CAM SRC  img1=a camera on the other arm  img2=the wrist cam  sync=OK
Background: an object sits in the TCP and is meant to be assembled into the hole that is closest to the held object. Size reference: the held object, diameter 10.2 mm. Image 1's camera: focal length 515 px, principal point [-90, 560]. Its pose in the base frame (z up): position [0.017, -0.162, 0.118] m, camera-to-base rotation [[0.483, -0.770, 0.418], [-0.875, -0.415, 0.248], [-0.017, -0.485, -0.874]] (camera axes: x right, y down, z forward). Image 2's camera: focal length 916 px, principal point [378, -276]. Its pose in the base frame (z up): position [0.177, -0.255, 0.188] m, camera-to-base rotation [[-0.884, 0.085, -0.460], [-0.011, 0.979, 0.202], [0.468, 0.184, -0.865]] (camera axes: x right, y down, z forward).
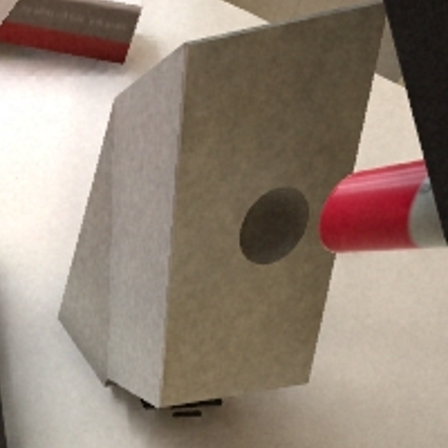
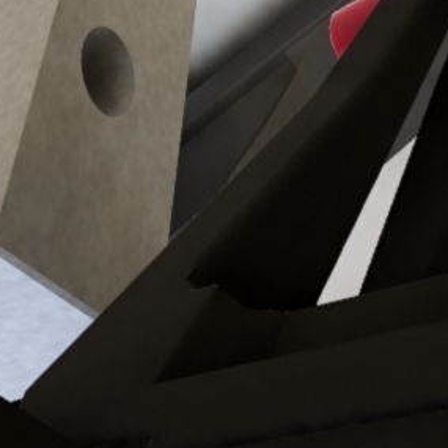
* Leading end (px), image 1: [340, 214]
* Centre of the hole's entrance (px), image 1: [273, 226]
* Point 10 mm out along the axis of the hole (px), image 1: [305, 224]
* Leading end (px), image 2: [342, 47]
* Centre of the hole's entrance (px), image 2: [108, 70]
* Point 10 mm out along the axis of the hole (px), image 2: [164, 50]
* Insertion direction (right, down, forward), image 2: [-0.90, 0.39, 0.18]
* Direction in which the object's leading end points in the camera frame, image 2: [-0.80, 0.53, 0.28]
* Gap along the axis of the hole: 35 mm
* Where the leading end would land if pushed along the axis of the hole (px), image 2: [146, 117]
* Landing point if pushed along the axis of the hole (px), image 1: [220, 227]
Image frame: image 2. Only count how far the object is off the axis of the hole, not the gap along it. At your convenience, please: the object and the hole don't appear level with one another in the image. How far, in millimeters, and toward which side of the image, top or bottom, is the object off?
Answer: Toward the bottom, 9 mm
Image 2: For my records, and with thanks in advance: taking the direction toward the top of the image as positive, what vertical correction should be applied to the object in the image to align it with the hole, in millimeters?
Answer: +9 mm
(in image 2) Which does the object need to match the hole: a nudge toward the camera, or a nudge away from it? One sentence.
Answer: It needs a nudge toward the camera.
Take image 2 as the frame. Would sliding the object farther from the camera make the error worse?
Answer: Yes
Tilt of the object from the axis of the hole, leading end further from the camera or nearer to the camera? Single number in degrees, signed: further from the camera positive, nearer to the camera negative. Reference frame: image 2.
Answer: 8
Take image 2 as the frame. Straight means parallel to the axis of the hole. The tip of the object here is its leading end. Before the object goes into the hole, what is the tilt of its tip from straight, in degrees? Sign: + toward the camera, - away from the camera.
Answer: -8°
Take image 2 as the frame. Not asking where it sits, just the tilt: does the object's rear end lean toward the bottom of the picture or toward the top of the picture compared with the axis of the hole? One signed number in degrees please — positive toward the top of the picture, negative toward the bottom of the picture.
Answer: 8
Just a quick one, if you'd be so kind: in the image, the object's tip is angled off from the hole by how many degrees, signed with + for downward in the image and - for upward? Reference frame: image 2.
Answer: +8°
